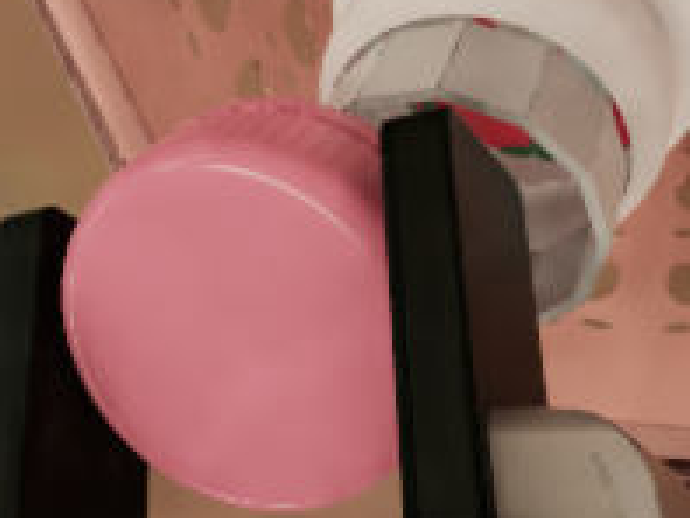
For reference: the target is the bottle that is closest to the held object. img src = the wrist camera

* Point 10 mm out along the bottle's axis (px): [419, 284]
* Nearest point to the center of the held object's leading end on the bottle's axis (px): [422, 275]
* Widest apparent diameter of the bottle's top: 323 px
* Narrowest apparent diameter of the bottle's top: 233 px
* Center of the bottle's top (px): [443, 222]
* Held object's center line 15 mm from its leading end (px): [237, 336]
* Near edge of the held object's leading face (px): [361, 119]
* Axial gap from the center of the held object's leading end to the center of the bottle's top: 9 mm
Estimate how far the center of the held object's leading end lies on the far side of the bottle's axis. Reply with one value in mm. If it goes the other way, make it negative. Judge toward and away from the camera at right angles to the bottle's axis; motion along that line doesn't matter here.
9
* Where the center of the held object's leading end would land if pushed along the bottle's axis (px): [314, 225]
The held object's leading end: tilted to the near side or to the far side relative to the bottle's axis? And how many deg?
Far side, 18°
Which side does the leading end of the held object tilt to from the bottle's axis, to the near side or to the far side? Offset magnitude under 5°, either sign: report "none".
Far side
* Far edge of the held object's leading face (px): [224, 410]
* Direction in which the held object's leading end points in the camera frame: [0.36, -0.29, 0.88]
